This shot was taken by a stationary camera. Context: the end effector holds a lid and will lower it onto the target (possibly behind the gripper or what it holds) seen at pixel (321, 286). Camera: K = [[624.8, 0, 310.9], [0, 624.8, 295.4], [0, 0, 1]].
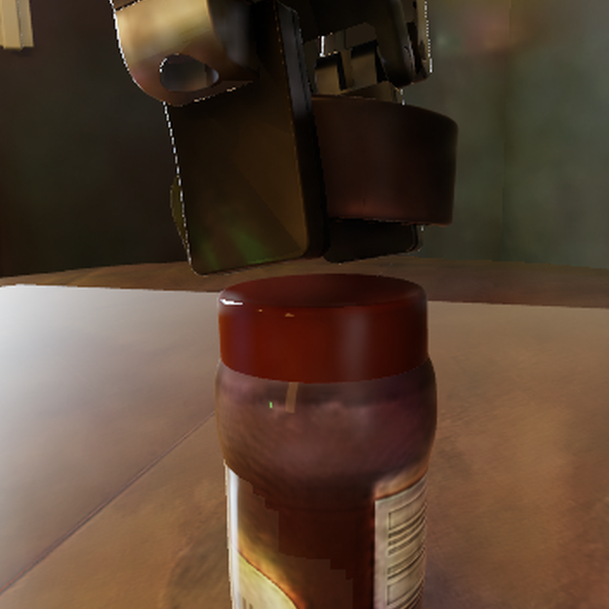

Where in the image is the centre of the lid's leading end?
(320, 219)

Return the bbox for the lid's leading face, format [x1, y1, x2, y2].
[188, 212, 451, 226]

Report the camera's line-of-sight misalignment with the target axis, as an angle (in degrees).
79.6

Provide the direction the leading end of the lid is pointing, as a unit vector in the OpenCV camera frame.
[-0.05, 0.99, 0.11]

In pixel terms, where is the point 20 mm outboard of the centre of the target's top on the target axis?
(319, 183)

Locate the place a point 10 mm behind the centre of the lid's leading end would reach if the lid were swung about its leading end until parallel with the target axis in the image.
(319, 167)

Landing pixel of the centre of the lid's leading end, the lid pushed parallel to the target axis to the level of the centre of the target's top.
(321, 286)

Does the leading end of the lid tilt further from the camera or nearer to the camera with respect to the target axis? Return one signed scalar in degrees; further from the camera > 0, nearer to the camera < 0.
-4.8

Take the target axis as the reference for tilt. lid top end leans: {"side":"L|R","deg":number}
{"side":"R","deg":4.3}

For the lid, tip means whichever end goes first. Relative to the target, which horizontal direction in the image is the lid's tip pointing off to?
Left
